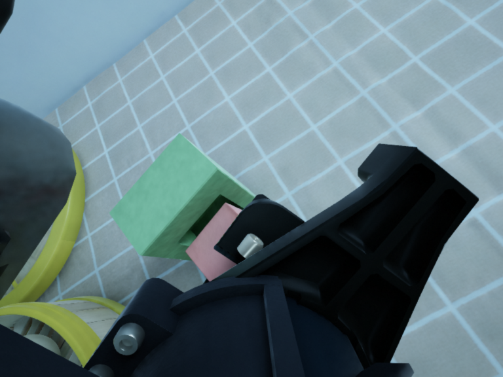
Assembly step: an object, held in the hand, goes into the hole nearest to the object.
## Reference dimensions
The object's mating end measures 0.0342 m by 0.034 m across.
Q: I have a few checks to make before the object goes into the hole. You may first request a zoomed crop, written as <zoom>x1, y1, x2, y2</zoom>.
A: <zoom>140, 150, 260, 270</zoom>
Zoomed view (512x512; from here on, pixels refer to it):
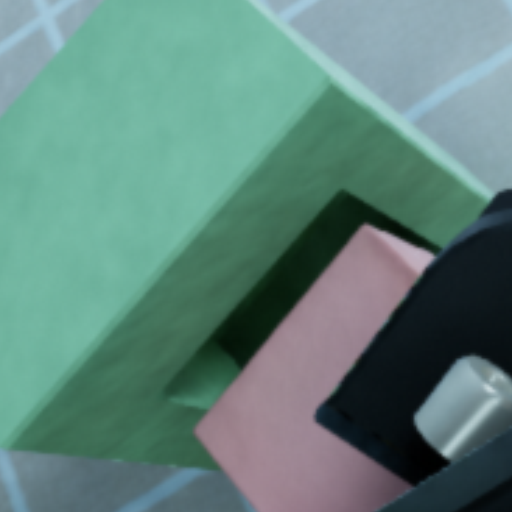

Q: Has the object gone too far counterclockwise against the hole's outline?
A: Yes

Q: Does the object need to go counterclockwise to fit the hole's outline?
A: No

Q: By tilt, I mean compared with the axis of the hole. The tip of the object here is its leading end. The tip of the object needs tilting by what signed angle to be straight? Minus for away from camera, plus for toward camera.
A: +2°

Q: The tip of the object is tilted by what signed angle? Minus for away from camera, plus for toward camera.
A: -2°

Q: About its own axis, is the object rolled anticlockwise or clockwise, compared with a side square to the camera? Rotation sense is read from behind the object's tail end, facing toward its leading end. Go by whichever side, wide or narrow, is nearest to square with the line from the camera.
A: anticlockwise

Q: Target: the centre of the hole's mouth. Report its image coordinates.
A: (312, 317)

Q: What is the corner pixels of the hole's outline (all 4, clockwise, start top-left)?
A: (341, 187), (443, 249), (288, 424), (153, 399)

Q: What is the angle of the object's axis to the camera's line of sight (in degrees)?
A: 64

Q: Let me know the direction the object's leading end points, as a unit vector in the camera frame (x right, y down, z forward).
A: [-0.67, -0.59, 0.46]

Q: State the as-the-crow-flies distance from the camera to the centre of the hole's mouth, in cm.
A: 17.2 cm

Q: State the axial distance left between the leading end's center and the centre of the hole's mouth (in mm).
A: 6.8

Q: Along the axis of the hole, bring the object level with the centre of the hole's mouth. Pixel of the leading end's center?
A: (310, 310)

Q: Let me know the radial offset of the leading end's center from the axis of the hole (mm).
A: 1.8
